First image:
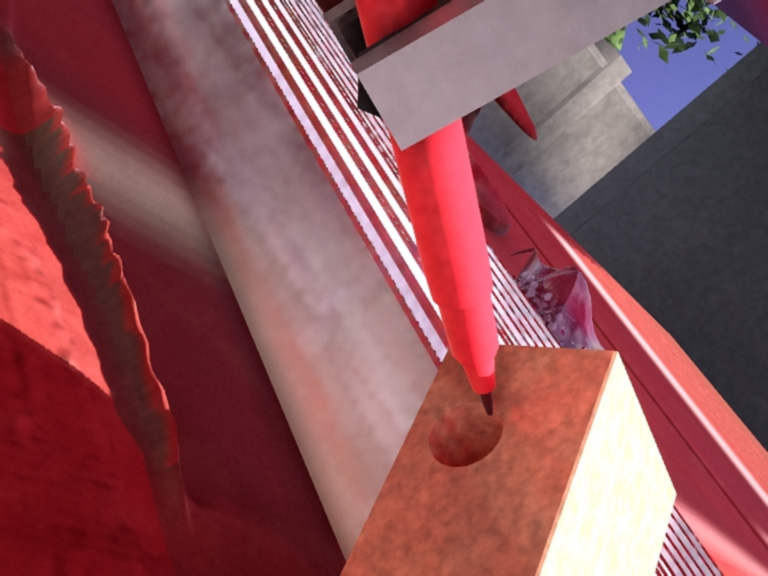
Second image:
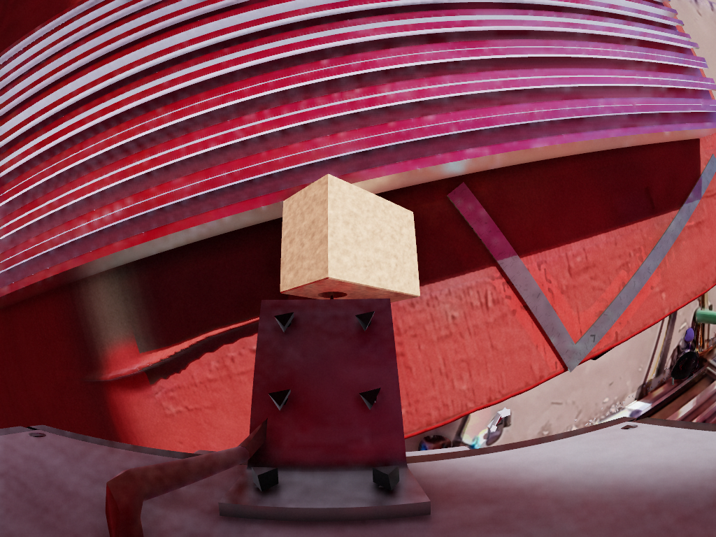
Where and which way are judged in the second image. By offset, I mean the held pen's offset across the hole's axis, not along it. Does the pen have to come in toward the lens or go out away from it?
out
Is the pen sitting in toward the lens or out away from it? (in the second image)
in
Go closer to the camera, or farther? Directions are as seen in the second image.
Farther.
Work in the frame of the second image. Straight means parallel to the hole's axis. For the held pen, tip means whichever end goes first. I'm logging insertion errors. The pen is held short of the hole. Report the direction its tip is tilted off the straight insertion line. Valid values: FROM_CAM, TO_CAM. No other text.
FROM_CAM
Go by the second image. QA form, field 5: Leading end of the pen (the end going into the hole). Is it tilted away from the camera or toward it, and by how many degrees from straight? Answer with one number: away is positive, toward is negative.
12°
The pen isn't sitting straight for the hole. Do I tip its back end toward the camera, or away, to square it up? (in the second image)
Away
